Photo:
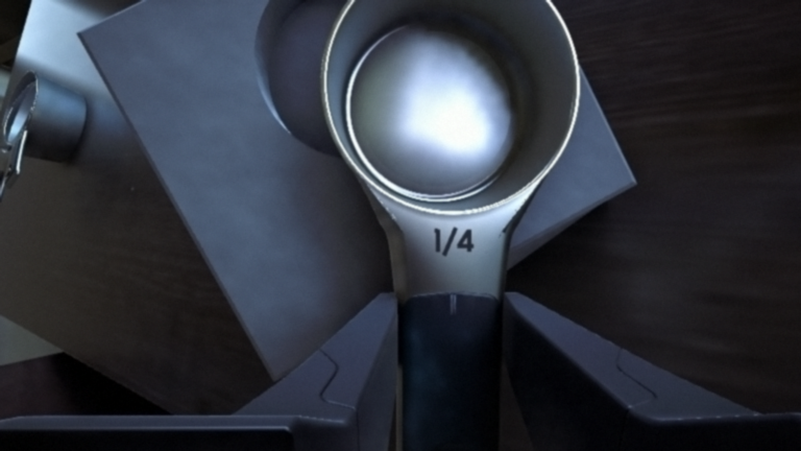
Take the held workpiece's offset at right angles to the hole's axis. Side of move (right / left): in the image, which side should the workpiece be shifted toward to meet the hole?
Left
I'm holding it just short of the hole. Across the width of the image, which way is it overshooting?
To the right.
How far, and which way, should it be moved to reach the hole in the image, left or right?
25.0 mm left
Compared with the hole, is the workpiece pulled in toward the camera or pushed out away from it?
Pulled in
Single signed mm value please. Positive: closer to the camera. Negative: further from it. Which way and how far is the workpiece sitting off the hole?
9.4
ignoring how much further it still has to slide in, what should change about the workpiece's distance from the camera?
make it farther
